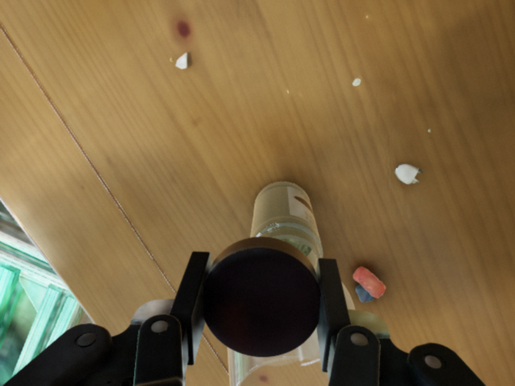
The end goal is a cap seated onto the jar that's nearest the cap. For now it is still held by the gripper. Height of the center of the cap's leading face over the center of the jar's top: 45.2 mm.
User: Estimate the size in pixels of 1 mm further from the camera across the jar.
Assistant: 1.7
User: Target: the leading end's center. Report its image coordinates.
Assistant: [262, 289]
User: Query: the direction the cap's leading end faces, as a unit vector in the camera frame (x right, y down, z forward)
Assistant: [0.05, -0.24, 0.97]
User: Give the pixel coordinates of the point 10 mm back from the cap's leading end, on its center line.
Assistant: [261, 302]
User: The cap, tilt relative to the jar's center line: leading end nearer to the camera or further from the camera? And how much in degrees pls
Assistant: 6 deg further
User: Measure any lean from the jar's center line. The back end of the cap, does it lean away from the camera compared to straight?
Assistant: No
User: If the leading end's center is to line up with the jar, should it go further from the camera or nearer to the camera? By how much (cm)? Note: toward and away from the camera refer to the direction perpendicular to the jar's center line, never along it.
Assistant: 1.77 cm further
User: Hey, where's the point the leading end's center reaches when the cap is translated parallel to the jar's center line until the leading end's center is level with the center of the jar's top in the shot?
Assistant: [265, 237]
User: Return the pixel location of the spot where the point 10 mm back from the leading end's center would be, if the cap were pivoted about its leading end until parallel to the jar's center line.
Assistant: [261, 305]
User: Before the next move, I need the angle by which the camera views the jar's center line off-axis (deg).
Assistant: 31
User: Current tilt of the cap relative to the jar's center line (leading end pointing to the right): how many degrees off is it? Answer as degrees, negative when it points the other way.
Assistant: 0
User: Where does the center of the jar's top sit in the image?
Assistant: [285, 268]
